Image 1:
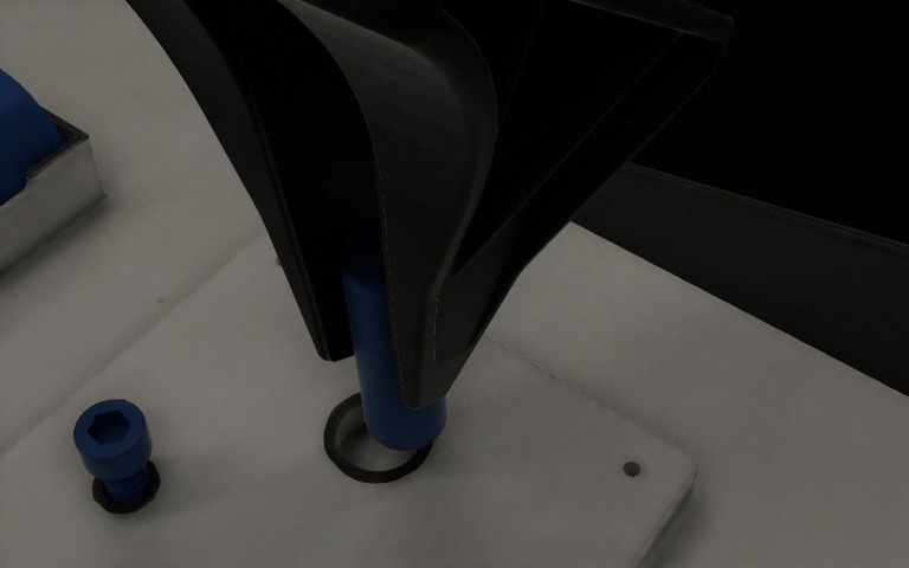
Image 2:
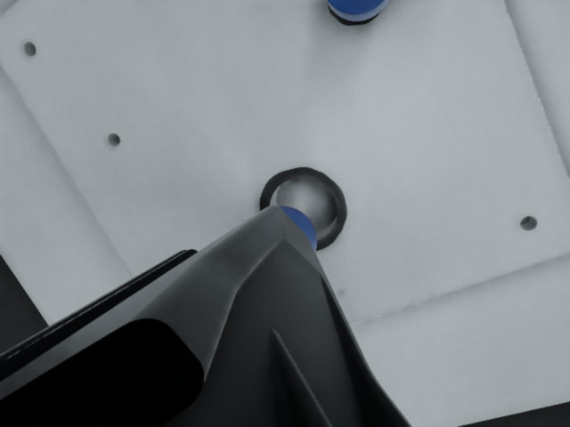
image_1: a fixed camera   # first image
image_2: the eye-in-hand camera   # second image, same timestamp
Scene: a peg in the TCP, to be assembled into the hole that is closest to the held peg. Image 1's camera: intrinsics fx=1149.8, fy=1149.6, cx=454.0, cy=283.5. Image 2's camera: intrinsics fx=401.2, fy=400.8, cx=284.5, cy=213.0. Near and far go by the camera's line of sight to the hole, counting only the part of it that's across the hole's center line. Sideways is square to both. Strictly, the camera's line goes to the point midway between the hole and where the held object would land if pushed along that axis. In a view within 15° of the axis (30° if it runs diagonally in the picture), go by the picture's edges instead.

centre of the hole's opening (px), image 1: (378, 434)
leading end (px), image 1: (406, 415)
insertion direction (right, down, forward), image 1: [-0.03, 0.65, 0.76]
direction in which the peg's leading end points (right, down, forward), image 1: [0.02, 0.61, 0.79]
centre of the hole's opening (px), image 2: (302, 211)
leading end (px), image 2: (283, 238)
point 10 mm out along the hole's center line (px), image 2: (295, 223)
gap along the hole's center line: 8 mm
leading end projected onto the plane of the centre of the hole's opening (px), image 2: (290, 227)
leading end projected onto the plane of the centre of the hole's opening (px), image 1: (406, 437)
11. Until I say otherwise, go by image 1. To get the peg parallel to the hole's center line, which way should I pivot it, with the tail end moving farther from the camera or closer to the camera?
farther
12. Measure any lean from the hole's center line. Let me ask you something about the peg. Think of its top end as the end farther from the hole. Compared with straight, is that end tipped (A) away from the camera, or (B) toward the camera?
B
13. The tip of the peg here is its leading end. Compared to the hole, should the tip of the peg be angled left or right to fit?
Left.
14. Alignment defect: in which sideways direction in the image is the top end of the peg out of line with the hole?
Left
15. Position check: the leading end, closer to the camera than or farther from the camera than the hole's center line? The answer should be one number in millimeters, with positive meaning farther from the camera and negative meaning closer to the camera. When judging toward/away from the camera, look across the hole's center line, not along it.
-1
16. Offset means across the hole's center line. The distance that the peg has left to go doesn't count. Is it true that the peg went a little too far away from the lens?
No
